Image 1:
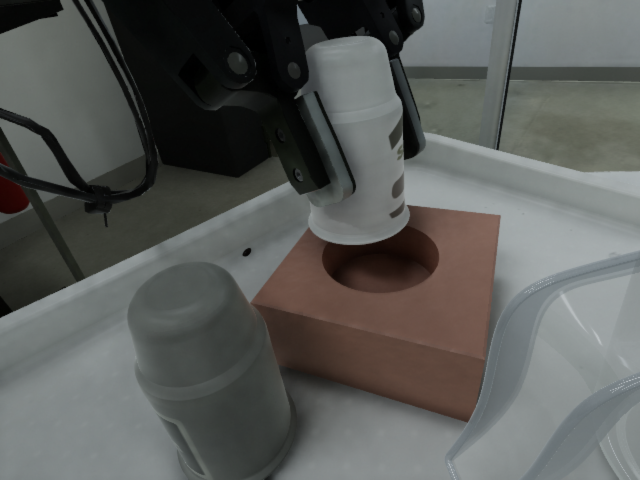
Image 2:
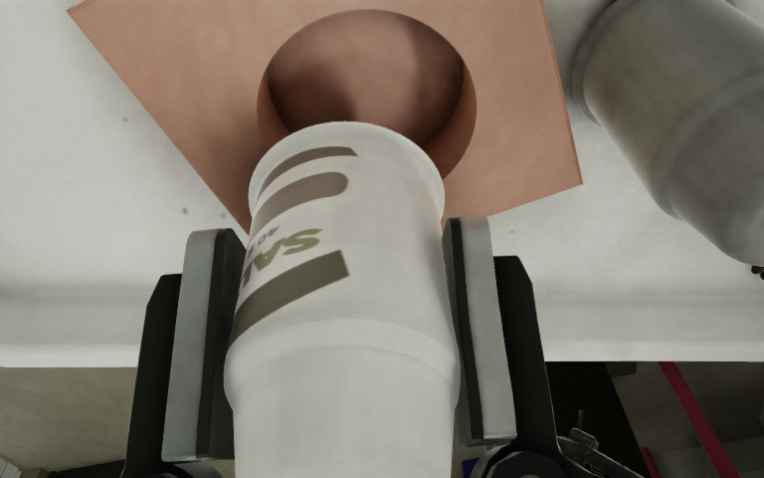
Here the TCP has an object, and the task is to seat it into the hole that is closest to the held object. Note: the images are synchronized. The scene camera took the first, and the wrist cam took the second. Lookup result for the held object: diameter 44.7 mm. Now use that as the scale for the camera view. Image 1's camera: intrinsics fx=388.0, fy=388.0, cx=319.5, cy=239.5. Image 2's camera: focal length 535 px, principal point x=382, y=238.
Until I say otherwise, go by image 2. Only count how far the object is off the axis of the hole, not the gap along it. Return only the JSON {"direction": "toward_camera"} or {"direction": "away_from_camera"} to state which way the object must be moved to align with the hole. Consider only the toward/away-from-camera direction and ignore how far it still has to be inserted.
{"direction": "toward_camera"}
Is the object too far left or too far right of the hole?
left
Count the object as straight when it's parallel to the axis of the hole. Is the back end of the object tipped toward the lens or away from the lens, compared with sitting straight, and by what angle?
Away from the lens, 2°
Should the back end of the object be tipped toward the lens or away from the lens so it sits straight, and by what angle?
Toward the lens, 2°
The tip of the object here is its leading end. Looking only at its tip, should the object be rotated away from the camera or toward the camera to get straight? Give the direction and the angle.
Away from the camera, 2°
